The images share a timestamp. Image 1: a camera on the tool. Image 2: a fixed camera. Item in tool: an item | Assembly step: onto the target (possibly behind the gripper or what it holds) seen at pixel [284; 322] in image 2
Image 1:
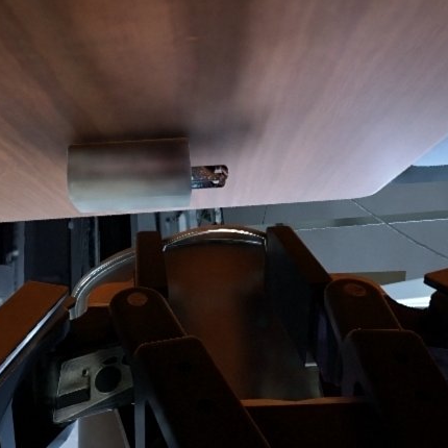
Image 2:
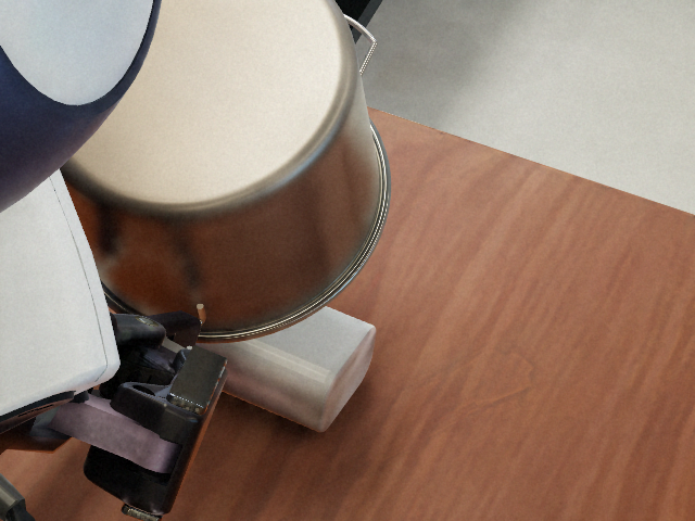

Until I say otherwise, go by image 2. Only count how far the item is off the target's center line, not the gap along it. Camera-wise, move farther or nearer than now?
Nearer
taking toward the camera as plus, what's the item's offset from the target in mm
-7.8 mm
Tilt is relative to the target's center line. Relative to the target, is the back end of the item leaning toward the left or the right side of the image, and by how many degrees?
Toward the left side, 11 degrees
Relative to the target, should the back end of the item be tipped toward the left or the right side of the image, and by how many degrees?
Toward the right side, 11 degrees
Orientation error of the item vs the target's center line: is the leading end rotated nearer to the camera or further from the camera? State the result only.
further
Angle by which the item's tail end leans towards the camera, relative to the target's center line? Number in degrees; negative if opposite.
22
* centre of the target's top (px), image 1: [132, 204]
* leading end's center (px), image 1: [195, 300]
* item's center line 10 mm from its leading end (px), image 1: [199, 325]
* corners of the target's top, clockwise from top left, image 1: [67, 200], [192, 193], [190, 208], [79, 214]
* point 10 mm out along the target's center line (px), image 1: [133, 229]
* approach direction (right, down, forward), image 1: [-0.04, -0.96, 0.29]
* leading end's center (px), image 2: [229, 199]
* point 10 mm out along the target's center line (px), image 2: [288, 298]
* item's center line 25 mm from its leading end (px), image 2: [216, 155]
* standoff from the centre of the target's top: 38.7 mm
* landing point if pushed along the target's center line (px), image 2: [217, 297]
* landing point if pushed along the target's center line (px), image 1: [188, 201]
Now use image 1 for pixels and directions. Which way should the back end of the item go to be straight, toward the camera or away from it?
Away from the camera, by 24°.
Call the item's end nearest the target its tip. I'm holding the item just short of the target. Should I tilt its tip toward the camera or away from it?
Toward the camera.
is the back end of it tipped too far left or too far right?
right
